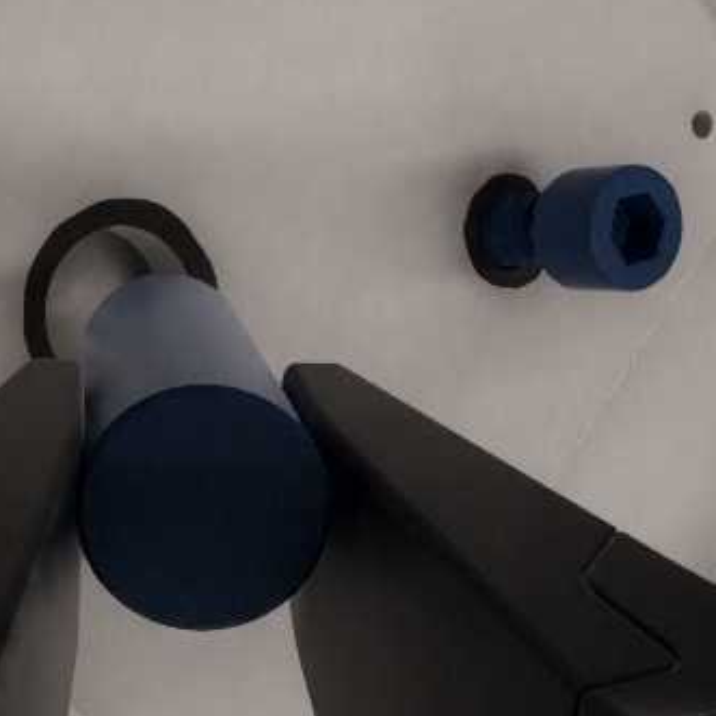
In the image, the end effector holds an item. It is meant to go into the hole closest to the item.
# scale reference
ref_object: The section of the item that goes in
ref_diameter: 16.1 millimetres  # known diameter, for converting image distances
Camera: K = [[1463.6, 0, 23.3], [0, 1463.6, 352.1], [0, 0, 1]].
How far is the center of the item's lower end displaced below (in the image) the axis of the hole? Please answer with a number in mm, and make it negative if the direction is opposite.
+4
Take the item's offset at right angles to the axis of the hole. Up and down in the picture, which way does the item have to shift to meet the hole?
Up
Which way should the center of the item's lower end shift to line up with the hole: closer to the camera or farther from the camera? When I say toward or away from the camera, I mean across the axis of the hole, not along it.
Closer
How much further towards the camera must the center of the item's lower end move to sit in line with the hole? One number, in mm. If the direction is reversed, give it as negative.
+1
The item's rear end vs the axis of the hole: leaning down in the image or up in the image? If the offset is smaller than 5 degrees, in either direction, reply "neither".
Down
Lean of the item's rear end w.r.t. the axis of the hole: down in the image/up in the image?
Down
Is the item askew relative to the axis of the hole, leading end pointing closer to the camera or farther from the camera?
Farther
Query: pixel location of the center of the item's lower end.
[164, 356]
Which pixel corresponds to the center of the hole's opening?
[123, 312]
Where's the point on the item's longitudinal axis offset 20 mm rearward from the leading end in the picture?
[176, 402]
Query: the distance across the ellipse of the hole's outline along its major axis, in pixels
173
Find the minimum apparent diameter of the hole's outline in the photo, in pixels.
152
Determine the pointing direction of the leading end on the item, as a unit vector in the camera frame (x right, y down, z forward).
[0.05, -0.19, 0.98]
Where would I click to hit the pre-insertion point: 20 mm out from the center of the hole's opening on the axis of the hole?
[231, 320]
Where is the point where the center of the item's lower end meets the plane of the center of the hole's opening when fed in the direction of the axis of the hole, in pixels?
[132, 351]
